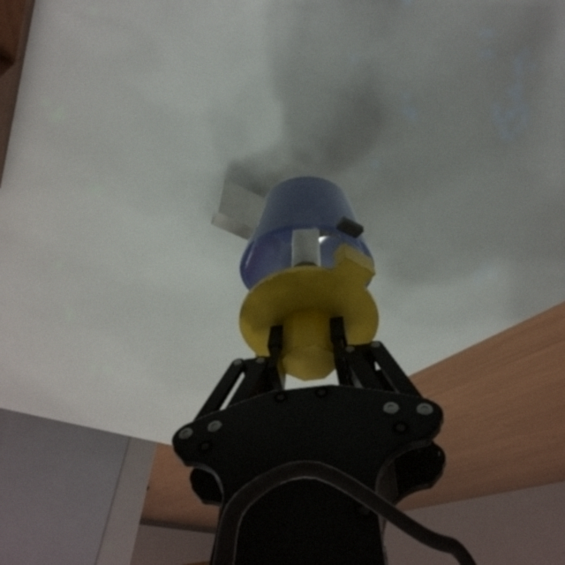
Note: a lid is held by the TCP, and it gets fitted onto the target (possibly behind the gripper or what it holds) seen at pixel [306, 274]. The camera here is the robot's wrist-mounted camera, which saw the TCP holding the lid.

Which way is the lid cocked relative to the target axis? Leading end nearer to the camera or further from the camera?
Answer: Further

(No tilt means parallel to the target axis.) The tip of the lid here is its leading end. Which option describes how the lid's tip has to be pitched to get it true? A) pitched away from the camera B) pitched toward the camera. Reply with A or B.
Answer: B

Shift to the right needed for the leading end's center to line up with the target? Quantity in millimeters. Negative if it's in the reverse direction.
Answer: -0.5

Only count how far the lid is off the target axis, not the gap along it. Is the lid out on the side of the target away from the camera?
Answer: Yes

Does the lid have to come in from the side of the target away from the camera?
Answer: Yes

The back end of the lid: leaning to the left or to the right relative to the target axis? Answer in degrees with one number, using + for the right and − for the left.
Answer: 1

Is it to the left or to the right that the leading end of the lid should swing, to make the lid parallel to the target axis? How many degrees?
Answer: 1° right
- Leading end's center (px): [307, 309]
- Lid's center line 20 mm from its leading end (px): [308, 337]
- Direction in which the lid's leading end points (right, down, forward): [0.03, -0.62, 0.78]
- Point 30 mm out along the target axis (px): [307, 323]
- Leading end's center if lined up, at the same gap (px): [306, 290]
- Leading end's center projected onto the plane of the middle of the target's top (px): [307, 293]
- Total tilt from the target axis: 12°
